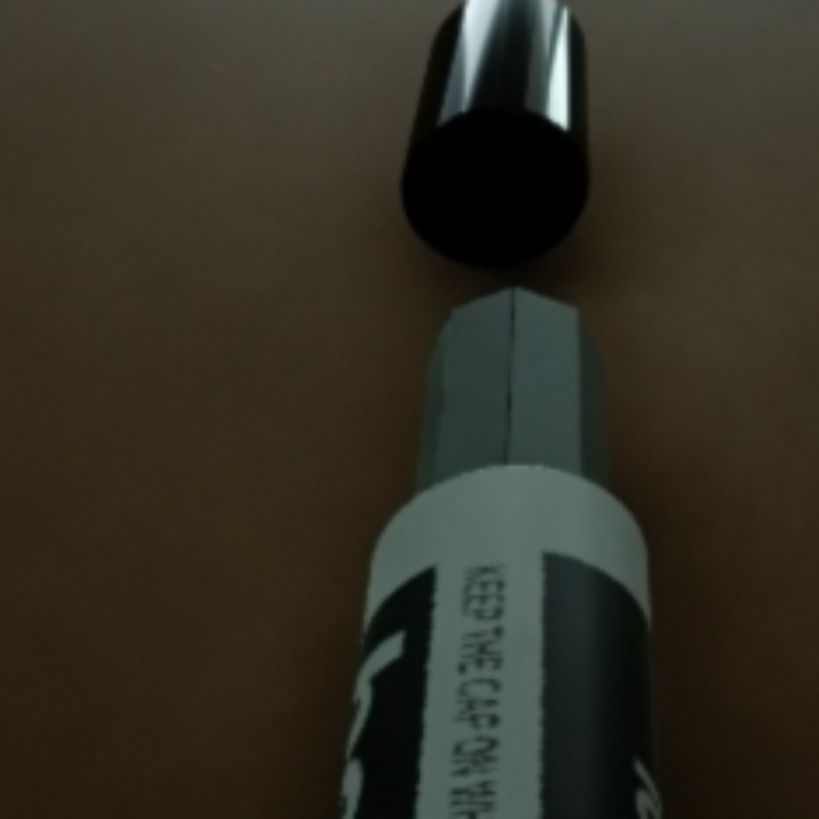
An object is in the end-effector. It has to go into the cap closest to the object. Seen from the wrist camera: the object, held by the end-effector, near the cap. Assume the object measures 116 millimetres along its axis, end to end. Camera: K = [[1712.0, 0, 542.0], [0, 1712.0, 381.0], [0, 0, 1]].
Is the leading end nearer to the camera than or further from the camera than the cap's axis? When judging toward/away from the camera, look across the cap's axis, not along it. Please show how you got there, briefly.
Leading end at (516, 361), cap at (494, 191)
Gap along the axis ≈ 26.6 mm
Pushed straight in, it lands at (530, 176)
Its miss has a component of 18.8 px nearer to the camera
Scale that way ≈ 9.31 px/mm
Offset = 18.8 / 9.31 = 2.0 mm
=> nearer
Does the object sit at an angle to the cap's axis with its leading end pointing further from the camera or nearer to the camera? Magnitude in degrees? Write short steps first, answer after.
Leading end at (516, 361)
30 mm back along its center line: (507, 623)
If it were straight, that would be at (494, 652)
The difference has a component of 28.0 px nearer to the camera
At about 10.51 px/mm, that's 28.0 / 10.51 = 2.7 mm
Its tail end leans asin(2.7 / 30) = 5° that way, so its leading end points further from the camera
=> further, 5°
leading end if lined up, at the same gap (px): (475, 377)
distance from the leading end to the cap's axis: 3.7 mm
